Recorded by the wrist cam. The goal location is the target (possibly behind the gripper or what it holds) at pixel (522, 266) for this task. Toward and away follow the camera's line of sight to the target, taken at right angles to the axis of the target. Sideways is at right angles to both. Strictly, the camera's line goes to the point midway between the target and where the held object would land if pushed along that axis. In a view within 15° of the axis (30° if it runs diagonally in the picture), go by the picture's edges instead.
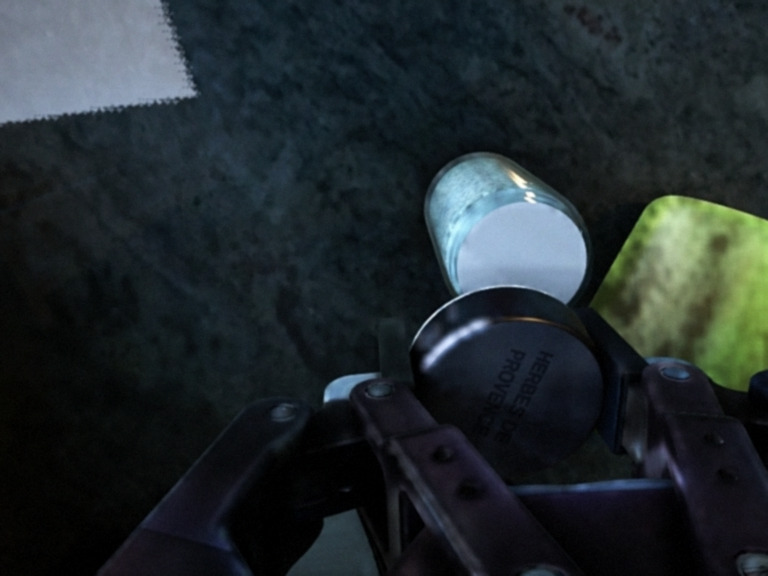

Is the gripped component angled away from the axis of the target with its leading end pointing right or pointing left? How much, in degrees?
Right, 3°
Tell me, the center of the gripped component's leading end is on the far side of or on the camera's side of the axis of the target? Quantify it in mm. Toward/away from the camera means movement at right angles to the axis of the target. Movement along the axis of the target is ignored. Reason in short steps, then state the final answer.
Leading end at (497, 368), target at (522, 266)
Gap along the axis ≈ 31.3 mm
Pushed straight on, it lands at (477, 320)
Its miss has a component of 26.0 px away from the camera
Scale that way ≈ 3.27 px/mm
Offset = 26.0 / 3.27 = 8.0 mm
So: Far side, 8.0 mm
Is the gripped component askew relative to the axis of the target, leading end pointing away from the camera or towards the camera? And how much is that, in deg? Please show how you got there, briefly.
If it were straight, the gripped component would be seen about 28° from end-on
It's seen about 34° from end-on
Its tail end leans 34 - 28 = 6° away from the camera, so its leading end points towards the camera
So: Towards, 6°
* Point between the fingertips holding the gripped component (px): (484, 344)
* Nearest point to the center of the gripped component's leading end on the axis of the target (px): (552, 304)
